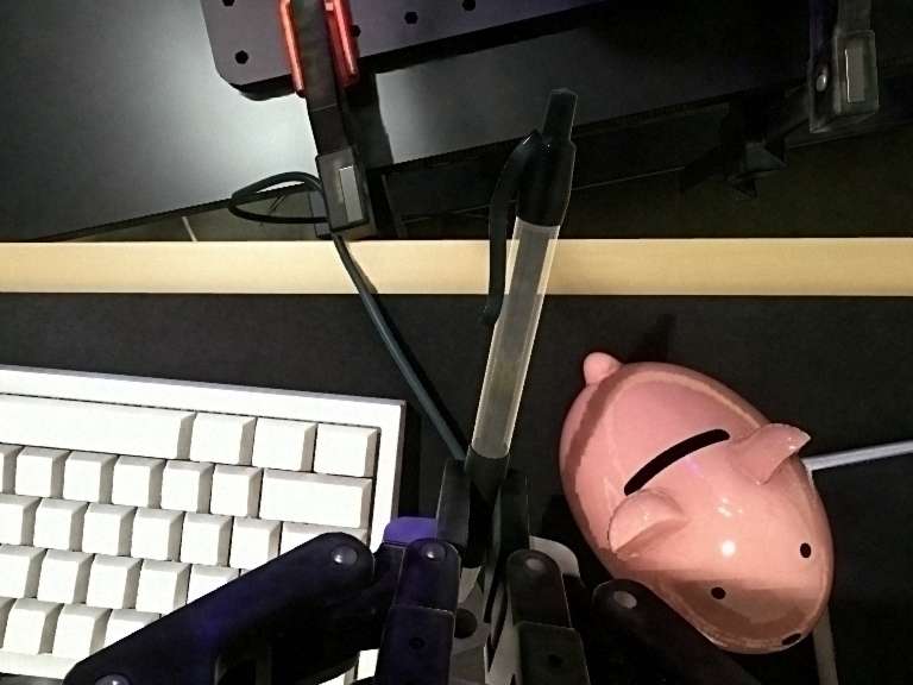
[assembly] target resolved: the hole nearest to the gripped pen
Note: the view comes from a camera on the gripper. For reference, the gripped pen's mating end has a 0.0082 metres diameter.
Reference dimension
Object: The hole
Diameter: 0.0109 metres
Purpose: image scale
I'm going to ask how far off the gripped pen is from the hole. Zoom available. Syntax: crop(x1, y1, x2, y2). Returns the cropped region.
crop(330, 465, 550, 685)
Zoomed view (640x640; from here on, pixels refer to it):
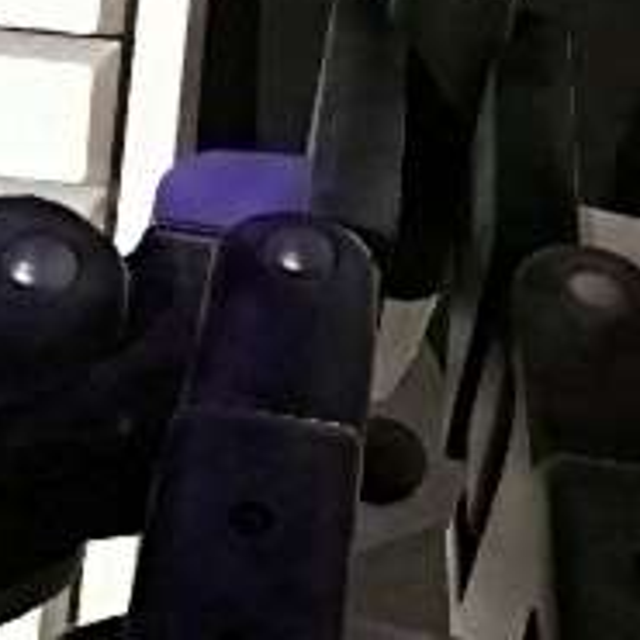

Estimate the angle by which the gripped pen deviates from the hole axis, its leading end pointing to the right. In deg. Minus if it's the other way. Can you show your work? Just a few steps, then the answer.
Leading end at (373, 386)
30 mm back along its center line: (420, 160)
If it were straight, that would be at (391, 189)
The difference has a component of 26.2 px to the right
At about 10.72 px/mm, that's 26.2 / 10.72 = 2.4 mm
Its rear end leans asin(2.4 / 30) = 5° that way, so its leading end points to the left
Final answer: -5

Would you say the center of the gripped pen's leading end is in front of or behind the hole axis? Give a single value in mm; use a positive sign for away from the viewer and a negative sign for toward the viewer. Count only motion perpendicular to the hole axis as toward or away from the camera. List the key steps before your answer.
Leading end at (373, 386), hole at (378, 459)
Gap along the axis ≈ 25.5 mm
Pushed straight in, it lands at (360, 528)
Its miss has a component of 70.1 px toward the viewer
Scale that way ≈ 8.34 px/mm
Offset = 70.1 / 8.34 = 8.4 mm
Final answer: -8.4

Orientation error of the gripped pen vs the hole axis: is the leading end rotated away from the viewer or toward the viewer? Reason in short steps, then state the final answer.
If it were straight, the gripped pen would be seen about 35° from end-on
It's seen about 43° from end-on
Its rear end leans 43 - 35 = 8° away from the viewer, so its leading end points toward the viewer
Final answer: Toward
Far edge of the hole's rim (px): (382, 416)
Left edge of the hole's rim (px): (329, 454)
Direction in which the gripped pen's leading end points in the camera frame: [-0.15, 0.88, 0.46]
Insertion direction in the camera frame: [-0.05, 0.82, 0.58]
